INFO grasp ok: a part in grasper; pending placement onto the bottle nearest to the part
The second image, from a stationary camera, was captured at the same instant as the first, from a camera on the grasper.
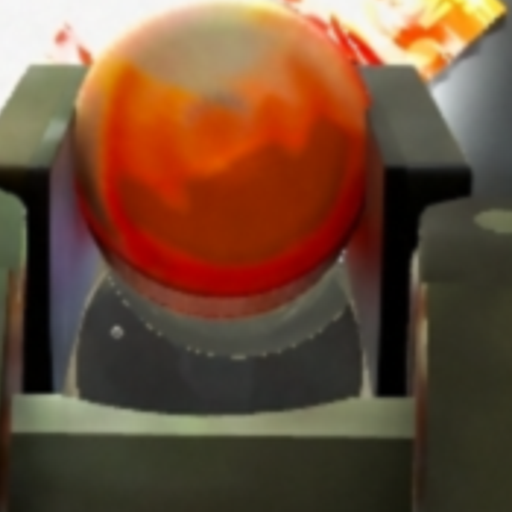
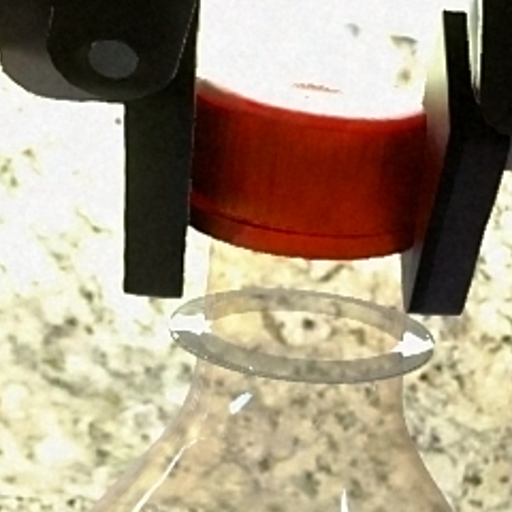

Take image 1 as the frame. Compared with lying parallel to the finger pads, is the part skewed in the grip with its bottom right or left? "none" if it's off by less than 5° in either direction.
none

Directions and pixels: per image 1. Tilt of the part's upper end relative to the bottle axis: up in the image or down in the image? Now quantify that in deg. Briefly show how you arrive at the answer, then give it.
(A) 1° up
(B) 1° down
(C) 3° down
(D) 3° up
Bottom at [221, 172]
10 mm back along its center line: [222, 152]
If it were straight, that would be at [222, 146]
The difference has a component of 5.4 px down in the image
At about 10.16 px/mm, that's 5.4 / 10.16 = 0.5 mm
Its upper end leans asin(0.5 / 10) = 3° that way, so its bottom points up in the image
Answer: C

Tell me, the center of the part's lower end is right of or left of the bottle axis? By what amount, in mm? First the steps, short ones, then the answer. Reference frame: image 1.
Bottom at [221, 172], bottle at [237, 205]
Gap along the axis ≈ 14.1 mm
Pushed straight on, it lands at [220, 203]
Its miss has a component of 17.2 px left
Scale that way ≈ 8.77 px/mm
Offset = 17.2 / 8.77 = 2.0 mm
Answer: left, 2.0 mm

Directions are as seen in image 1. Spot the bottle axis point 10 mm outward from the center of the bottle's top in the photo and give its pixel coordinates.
[239, 183]

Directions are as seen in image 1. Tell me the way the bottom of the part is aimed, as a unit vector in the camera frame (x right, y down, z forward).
[-0.02, 0.36, 0.93]

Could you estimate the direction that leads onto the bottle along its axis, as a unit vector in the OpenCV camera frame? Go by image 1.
[-0.02, 0.41, 0.91]

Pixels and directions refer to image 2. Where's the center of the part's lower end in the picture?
[301, 220]

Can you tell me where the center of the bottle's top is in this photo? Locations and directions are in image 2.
[306, 325]

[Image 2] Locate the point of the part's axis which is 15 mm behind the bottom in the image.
[315, 107]

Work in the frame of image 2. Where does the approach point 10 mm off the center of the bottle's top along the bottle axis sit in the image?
[314, 252]

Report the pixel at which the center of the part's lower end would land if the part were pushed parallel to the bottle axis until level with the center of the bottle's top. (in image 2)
[291, 323]

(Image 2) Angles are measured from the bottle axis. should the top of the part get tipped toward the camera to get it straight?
no

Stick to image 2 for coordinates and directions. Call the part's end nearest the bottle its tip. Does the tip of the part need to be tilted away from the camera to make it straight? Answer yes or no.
no

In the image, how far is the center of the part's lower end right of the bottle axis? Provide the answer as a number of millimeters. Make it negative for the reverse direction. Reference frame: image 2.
-2.0

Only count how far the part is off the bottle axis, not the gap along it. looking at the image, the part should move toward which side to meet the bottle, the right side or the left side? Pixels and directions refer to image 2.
the right side
